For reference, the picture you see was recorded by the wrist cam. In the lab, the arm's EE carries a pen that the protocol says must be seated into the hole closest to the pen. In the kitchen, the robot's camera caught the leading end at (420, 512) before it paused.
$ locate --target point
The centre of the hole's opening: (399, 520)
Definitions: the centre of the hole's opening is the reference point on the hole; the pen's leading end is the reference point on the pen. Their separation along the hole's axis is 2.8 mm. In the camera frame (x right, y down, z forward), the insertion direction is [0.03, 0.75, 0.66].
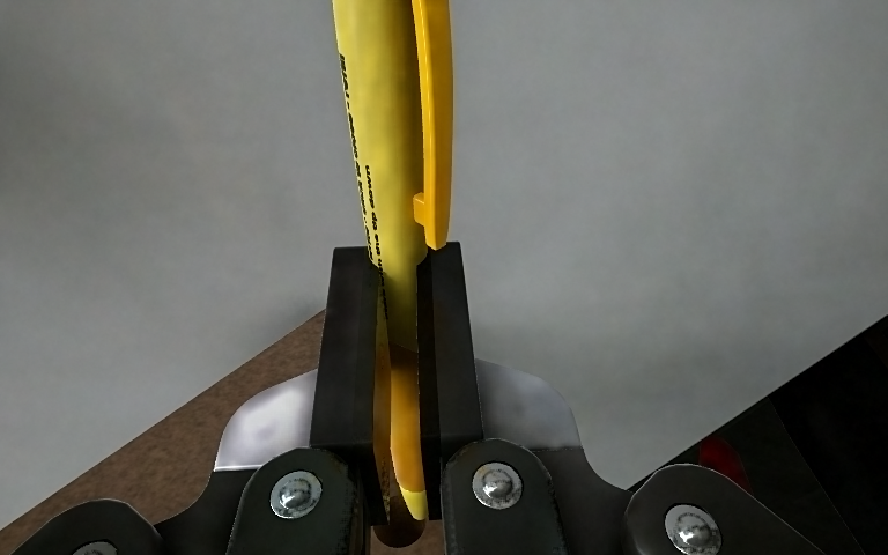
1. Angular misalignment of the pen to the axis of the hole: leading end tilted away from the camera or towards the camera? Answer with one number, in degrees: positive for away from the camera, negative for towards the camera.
-4

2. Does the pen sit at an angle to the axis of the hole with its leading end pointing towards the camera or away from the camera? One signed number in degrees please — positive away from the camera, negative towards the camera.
-4

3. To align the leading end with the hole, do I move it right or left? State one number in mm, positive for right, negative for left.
-5.2

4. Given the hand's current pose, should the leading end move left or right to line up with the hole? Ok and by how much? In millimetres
Left, 5.2 mm

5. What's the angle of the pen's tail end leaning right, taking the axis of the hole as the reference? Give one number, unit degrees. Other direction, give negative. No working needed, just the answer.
1

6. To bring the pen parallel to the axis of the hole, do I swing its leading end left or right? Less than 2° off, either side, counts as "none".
none
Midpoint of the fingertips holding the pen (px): (402, 288)
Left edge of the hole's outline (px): (372, 525)
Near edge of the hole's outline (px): (403, 547)
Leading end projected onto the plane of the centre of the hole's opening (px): (420, 517)
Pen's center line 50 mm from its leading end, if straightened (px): (404, 381)
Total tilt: 5°
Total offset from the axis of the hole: 5.2 mm
